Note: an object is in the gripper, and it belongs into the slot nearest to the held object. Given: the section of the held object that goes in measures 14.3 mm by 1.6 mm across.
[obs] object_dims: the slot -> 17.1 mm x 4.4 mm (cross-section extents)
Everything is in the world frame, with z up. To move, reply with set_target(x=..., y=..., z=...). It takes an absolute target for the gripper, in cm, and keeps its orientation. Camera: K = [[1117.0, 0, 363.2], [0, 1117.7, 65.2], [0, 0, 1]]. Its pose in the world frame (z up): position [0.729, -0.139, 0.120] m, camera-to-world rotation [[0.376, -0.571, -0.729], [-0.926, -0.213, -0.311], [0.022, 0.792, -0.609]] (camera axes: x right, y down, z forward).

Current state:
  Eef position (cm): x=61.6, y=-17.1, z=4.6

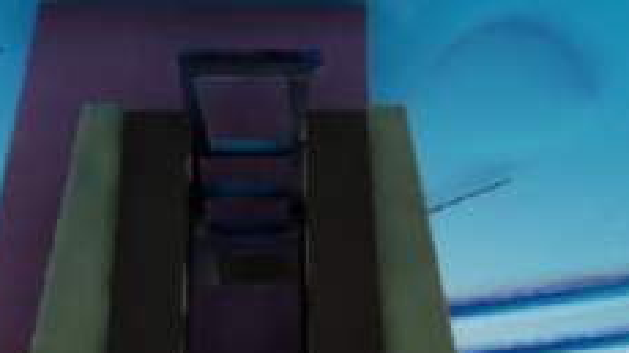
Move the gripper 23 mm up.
set_target(x=61.6, y=-17.1, z=6.9)
